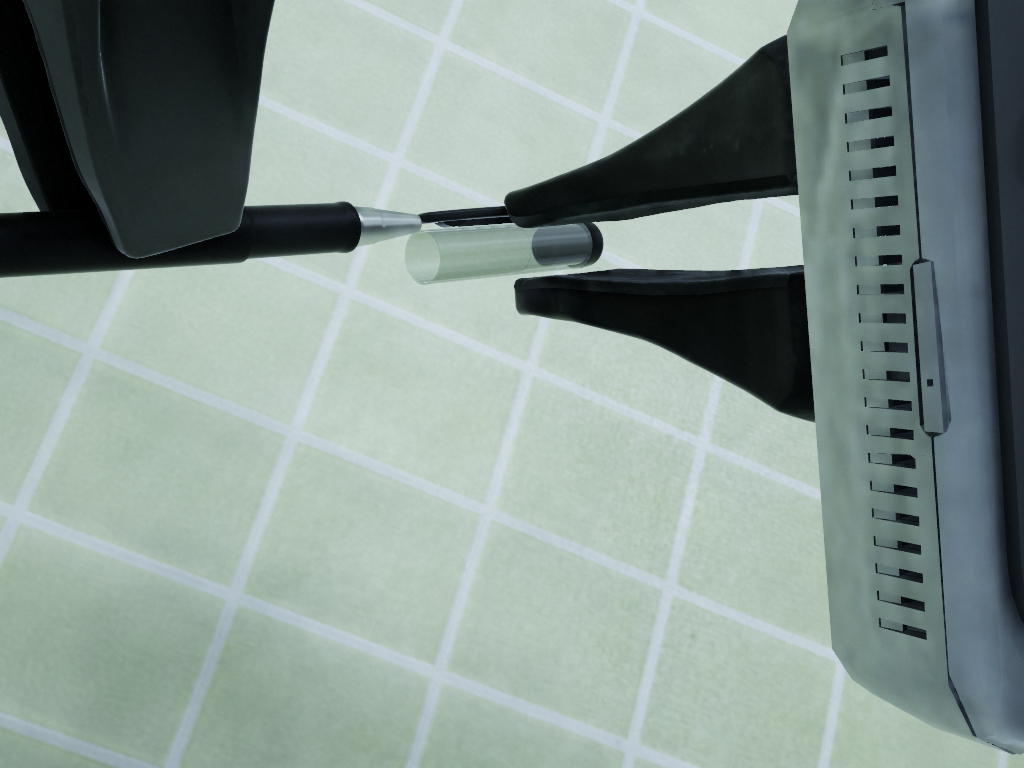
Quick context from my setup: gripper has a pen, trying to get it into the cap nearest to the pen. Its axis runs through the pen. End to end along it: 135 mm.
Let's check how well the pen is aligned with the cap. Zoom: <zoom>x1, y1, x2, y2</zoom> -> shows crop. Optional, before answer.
<zoom>250, 70, 510, 330</zoom>
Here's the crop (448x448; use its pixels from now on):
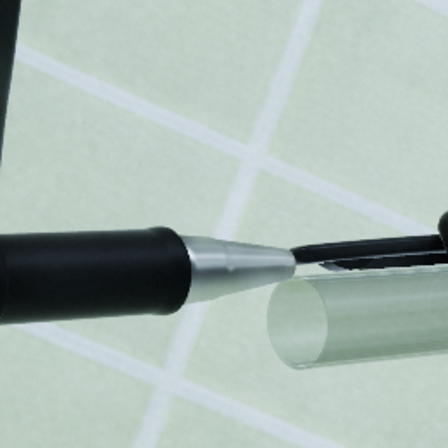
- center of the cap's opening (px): (297, 322)
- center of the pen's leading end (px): (287, 264)
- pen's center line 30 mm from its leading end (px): (39, 276)
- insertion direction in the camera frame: [0.71, -0.12, 0.69]
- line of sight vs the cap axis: 48.9 degrees
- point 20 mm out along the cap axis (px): (142, 335)
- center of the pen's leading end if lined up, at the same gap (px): (257, 326)
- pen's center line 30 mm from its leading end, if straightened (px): (40, 279)
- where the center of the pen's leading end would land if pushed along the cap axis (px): (327, 261)
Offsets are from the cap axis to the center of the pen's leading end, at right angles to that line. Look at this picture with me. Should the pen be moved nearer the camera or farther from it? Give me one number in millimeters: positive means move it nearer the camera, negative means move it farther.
-5.3 mm
